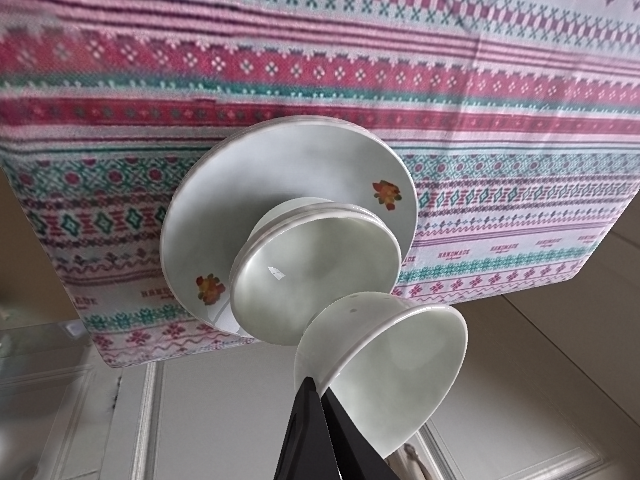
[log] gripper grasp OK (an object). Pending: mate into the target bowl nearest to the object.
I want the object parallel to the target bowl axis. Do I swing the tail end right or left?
Left
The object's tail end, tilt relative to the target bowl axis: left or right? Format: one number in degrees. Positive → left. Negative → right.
-15
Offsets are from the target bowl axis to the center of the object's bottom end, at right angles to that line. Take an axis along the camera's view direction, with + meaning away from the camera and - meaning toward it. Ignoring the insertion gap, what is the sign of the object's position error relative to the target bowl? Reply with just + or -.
+
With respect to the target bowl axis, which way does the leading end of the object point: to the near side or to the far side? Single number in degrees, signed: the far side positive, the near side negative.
5
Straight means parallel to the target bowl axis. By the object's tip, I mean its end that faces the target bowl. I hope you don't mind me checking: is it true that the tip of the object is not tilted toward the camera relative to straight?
Yes
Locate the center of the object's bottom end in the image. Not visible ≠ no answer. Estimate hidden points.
(337, 331)
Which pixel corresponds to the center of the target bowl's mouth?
(322, 289)
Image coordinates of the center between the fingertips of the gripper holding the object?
(310, 387)
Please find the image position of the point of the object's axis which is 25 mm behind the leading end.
(360, 357)
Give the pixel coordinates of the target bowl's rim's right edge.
(397, 256)
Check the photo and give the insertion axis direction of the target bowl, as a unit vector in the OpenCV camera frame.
[-0.29, -0.57, 0.77]
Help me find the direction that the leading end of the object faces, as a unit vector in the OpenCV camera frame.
[-0.49, -0.39, 0.78]
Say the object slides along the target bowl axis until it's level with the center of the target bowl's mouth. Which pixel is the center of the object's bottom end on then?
(331, 317)
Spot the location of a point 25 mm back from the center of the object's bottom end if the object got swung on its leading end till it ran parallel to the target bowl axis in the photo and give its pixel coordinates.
(352, 365)
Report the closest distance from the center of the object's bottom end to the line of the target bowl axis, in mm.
29.7 mm
